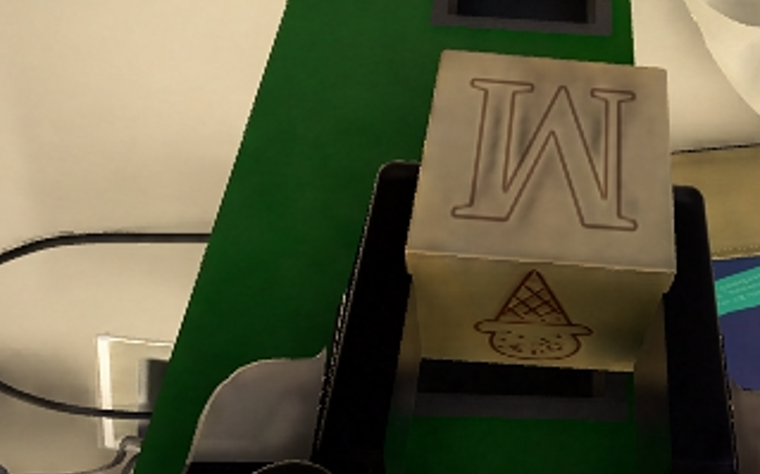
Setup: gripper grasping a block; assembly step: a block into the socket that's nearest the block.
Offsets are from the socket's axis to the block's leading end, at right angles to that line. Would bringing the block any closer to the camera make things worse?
Yes

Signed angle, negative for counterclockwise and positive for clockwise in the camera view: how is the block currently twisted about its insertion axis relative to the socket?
1.8°

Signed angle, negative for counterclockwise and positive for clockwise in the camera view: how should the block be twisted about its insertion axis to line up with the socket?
-1.8°

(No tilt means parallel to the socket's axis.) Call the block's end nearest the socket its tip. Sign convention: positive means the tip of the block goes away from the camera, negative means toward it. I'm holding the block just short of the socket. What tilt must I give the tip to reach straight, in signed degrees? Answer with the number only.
-1.7

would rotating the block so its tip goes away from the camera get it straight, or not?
no

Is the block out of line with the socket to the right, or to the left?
right

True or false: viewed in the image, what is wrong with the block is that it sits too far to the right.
True

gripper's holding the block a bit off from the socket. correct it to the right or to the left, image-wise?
to the left
